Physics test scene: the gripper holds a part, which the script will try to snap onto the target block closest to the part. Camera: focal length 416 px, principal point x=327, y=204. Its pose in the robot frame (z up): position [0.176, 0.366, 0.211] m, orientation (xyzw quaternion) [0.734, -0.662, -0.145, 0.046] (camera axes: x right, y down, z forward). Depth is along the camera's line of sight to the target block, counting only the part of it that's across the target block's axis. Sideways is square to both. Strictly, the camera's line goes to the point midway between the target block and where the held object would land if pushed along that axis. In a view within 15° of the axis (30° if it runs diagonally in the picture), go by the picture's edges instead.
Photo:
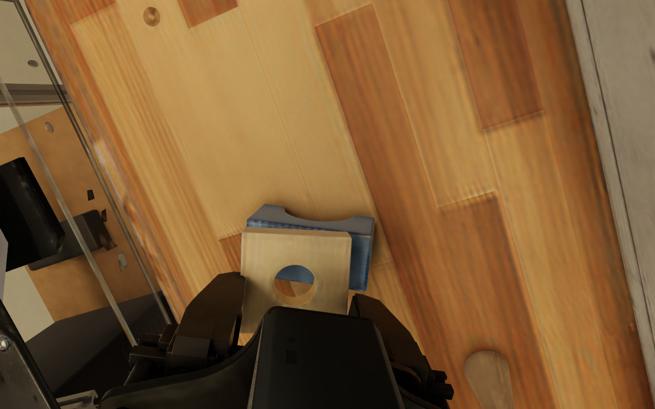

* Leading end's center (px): x=294, y=276
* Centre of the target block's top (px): x=306, y=255
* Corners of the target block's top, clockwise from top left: x=245, y=218, x=373, y=234, x=366, y=293, x=244, y=275
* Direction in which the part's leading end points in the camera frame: [-0.10, -0.16, 0.98]
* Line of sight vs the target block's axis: 25°
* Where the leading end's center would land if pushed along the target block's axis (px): x=305, y=256
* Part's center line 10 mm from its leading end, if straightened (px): x=289, y=287
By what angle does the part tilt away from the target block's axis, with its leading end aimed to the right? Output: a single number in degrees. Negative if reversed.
-10
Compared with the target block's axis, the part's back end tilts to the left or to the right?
Right
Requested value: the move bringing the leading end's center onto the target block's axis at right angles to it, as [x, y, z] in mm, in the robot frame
[0.4, -0.3, 0.0]
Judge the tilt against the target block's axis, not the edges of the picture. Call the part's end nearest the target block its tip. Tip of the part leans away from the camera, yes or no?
Yes
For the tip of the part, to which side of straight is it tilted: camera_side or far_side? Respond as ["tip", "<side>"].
["tip", "far_side"]
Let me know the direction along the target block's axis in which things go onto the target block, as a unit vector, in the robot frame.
[0.00, 0.00, -1.00]
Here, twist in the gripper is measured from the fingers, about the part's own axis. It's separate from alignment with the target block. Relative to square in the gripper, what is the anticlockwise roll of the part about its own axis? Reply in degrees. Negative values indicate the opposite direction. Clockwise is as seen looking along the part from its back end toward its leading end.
7
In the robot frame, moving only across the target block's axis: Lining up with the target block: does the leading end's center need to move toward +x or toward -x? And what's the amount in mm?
+x, 0.4 mm
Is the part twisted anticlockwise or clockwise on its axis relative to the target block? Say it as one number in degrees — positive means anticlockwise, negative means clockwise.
1
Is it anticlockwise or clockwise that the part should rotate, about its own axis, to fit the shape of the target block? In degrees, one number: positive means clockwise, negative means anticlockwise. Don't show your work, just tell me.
1
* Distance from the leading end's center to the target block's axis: 0.5 mm
